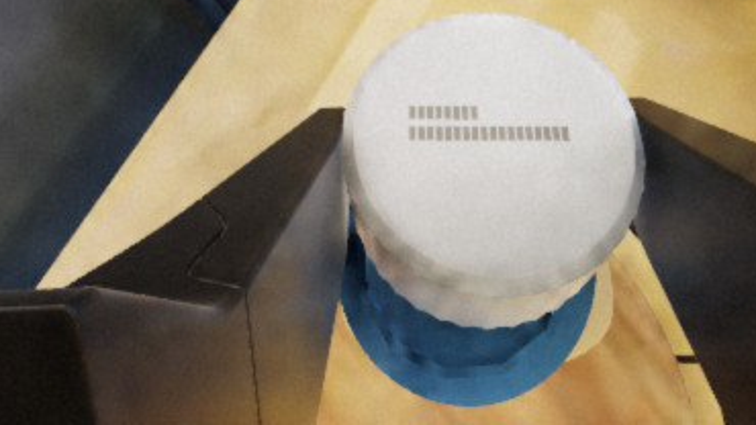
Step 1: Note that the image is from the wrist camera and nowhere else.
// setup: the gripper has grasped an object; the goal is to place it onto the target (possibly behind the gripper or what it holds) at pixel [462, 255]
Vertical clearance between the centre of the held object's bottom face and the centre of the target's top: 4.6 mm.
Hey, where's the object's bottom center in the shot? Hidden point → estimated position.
(479, 189)

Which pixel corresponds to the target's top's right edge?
(574, 254)

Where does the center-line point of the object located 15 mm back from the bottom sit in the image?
(488, 152)

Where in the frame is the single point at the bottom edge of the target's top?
(466, 381)

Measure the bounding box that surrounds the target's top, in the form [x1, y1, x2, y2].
[356, 146, 573, 379]

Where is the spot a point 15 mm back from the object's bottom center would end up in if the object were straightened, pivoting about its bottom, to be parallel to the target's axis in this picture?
(478, 170)

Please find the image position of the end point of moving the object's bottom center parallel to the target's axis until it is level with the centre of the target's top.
(479, 194)

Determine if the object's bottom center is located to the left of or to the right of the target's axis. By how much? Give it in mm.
3.1 mm right

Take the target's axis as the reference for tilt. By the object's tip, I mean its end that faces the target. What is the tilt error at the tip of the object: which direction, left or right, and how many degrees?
Left, 6°

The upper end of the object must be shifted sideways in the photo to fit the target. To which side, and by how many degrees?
Left, 6°

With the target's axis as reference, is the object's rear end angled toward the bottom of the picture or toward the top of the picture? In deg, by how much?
10° up

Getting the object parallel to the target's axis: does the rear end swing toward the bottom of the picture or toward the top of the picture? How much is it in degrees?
10° down

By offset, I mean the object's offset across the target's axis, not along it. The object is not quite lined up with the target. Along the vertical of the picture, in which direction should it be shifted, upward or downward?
Downward

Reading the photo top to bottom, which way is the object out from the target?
Toward the top

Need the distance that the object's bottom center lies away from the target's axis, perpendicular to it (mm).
9.8
